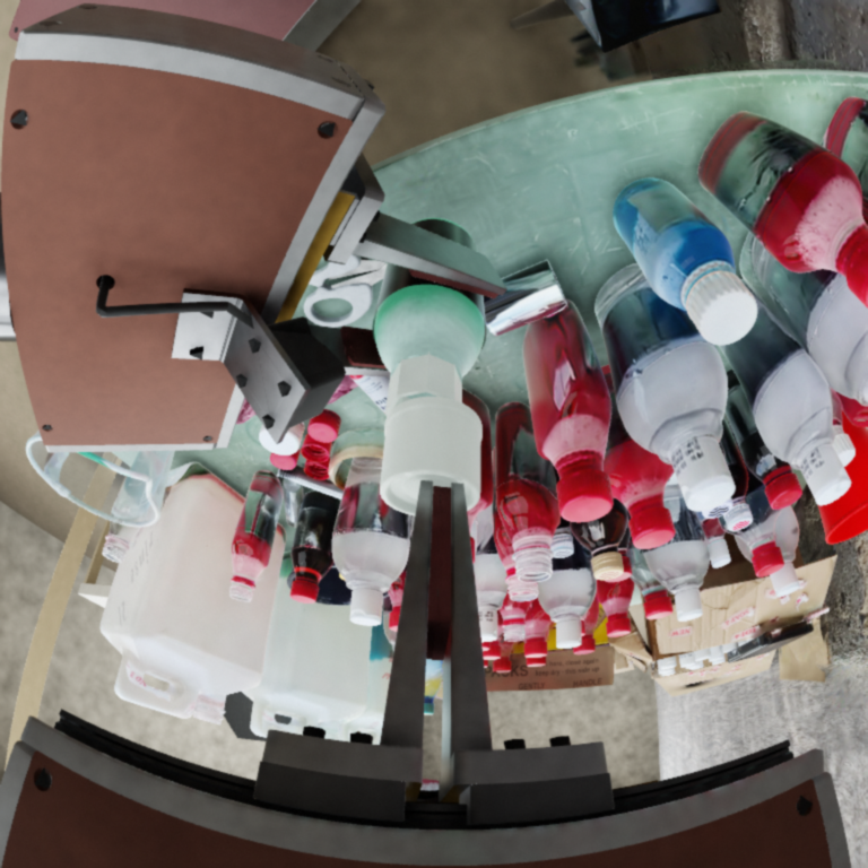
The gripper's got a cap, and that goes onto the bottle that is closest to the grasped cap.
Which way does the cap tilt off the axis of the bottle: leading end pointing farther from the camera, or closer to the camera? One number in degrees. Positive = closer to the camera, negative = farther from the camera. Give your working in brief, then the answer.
If it were straight, the cap would be seen about 49° from end-on
It's seen about 53° from end-on
Its back end leans 53 - 49 = 4° farther from the camera, so its leading end points closer to the camera
So: 4

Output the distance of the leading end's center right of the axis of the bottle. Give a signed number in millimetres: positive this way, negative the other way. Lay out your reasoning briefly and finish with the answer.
Leading end at [433, 425], bottle at [423, 416]
Gap along the axis ≈ 5.3 mm
Pushed straight on, it lands at [434, 413]
Its miss has a component of 10.3 px right
Scale that way ≈ 3.02 px/mm
Offset = 10.3 / 3.02 = 3.4 mm
So: 3.4

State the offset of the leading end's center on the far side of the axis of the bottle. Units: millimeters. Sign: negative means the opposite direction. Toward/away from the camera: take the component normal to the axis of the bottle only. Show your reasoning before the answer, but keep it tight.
Leading end at [433, 425], bottle at [423, 416]
Gap along the axis ≈ 5.3 mm
Pushed straight on, it lands at [434, 413]
Its miss has a component of 3.8 px closer to the camera
Scale that way ≈ 2.02 px/mm
Offset = 3.8 / 2.02 = 1.9 mm
So: -1.9
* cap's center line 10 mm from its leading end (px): [432, 451]
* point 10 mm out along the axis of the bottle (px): [422, 440]
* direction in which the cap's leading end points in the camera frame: [0.04, -0.81, 0.59]
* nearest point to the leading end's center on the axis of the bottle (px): [423, 428]
